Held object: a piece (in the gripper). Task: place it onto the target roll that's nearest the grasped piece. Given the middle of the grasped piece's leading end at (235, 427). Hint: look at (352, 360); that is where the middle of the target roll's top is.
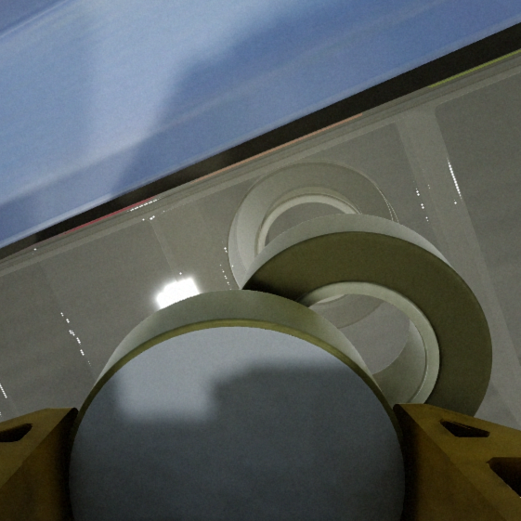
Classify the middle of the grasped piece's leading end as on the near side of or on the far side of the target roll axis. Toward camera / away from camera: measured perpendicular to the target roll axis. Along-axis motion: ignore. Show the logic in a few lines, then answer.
Leading end at (235, 427), target roll at (352, 360)
Gap along the axis ≈ 14.5 mm
Pushed straight on, it lands at (244, 387)
Its miss has a component of 37.3 px to the far side
Scale that way ≈ 4.28 px/mm
Offset = 37.3 / 4.28 = 8.7 mm
So: far side

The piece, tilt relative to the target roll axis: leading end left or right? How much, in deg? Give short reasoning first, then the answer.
Leading end at (235, 427)
10 mm back along its center line: (235, 457)
If it were straight, that would be at (227, 461)
The difference has a component of 7.9 px right
At about 5.76 px/mm, that's 7.9 / 5.76 = 1.4 mm
Its back end leans asin(1.4 / 10) = 8° that way, so its leading end points left
So: left, 8°

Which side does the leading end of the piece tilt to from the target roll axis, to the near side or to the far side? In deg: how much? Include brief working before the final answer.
If it were straight, the piece would be seen about 35° from end-on
It's seen about 29° from end-on
Its back end leans 35 - 29 = 6° to the near side, so its leading end points to the far side
So: far side, 6°
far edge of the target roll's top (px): (343, 475)
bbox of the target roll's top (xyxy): [222, 233, 493, 475]
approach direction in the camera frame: [0.16, -0.22, 0.96]
